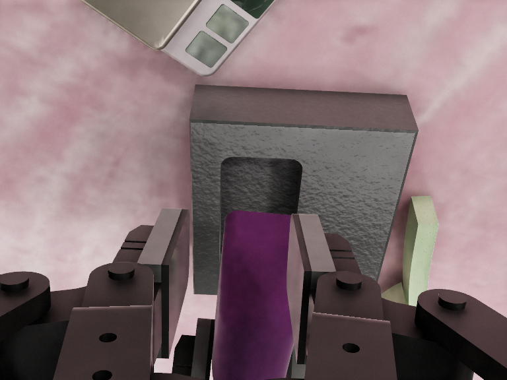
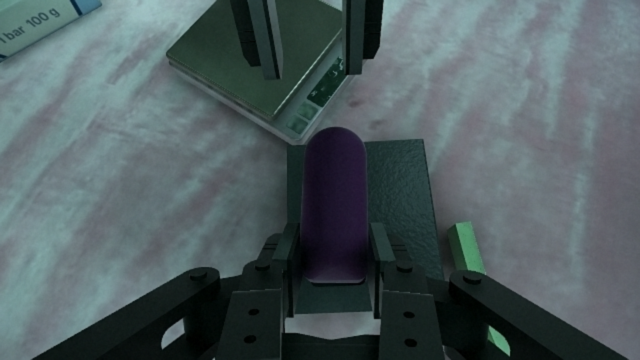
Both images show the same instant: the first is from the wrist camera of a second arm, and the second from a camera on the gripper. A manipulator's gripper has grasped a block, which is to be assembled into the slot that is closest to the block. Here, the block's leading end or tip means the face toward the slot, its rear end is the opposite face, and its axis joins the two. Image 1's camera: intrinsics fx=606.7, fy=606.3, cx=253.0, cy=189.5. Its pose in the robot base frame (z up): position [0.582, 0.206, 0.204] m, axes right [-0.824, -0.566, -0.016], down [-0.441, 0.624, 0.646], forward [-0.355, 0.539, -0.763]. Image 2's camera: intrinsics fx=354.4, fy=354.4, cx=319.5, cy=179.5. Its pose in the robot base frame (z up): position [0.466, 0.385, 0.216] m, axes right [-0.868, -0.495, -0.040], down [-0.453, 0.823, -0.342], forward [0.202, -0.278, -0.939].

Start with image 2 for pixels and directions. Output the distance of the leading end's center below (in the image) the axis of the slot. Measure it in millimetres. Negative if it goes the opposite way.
1.8
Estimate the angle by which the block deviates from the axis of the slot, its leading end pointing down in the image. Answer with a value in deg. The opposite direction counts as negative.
0
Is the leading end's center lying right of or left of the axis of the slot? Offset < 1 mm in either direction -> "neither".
neither
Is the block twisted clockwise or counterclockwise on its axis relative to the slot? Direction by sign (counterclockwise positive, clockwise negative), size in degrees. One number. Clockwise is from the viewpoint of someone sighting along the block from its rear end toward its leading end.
-3
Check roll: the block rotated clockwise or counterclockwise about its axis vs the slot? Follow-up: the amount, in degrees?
clockwise, 3°
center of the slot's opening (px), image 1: x=257, y=223
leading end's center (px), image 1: x=256, y=274
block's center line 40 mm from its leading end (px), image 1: x=253, y=366
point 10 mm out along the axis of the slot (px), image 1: x=257, y=241
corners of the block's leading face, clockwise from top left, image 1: x=226, y=207, x=306, y=215, x=281, y=330, x=214, y=324
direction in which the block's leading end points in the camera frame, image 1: [0.03, -0.64, 0.77]
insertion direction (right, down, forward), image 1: [0.02, -0.65, 0.76]
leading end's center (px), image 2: x=335, y=213
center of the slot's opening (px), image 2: x=335, y=222
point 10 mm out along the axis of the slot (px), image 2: x=335, y=218
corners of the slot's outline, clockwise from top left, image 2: x=306, y=167, x=358, y=164, x=368, y=284, x=309, y=287
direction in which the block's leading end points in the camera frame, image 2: [0.05, 0.35, 0.94]
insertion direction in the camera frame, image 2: [0.04, 0.34, 0.94]
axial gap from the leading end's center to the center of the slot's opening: 26.0 mm
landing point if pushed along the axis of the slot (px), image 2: x=335, y=225
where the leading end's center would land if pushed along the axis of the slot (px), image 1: x=257, y=226
